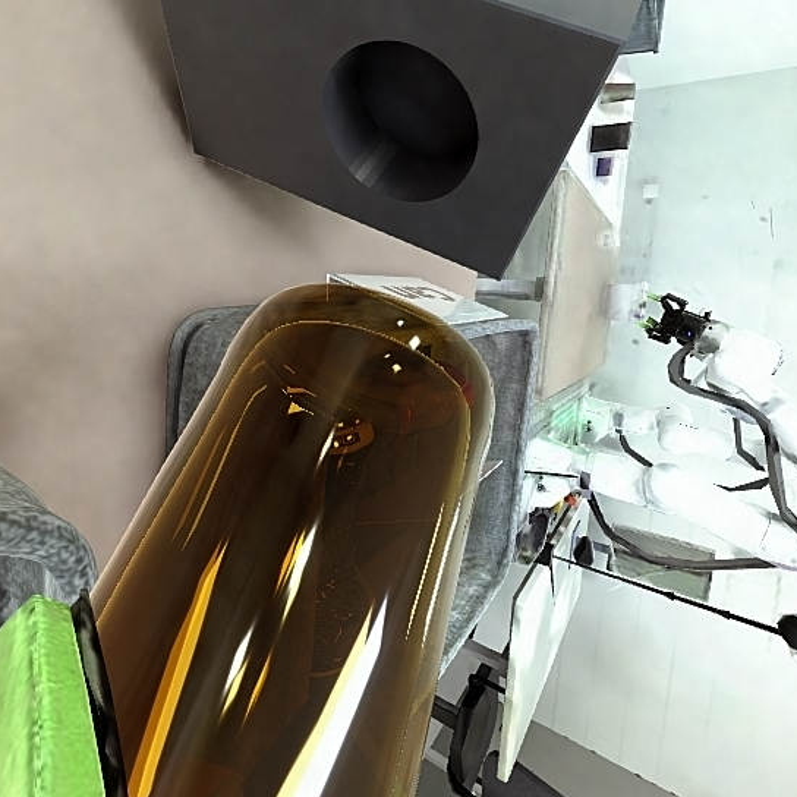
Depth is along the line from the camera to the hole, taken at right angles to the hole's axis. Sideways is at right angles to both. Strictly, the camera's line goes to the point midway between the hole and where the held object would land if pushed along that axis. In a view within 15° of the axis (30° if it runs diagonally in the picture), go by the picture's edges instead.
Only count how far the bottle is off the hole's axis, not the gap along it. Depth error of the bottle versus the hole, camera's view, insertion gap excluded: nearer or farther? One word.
nearer
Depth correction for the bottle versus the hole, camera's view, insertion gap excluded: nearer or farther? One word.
farther
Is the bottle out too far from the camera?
No
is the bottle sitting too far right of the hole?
yes
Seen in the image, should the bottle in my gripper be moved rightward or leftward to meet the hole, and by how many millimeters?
Leftward, 27.4 mm
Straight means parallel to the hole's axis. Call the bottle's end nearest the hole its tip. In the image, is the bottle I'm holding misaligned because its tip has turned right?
No
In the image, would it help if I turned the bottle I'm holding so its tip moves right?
Yes
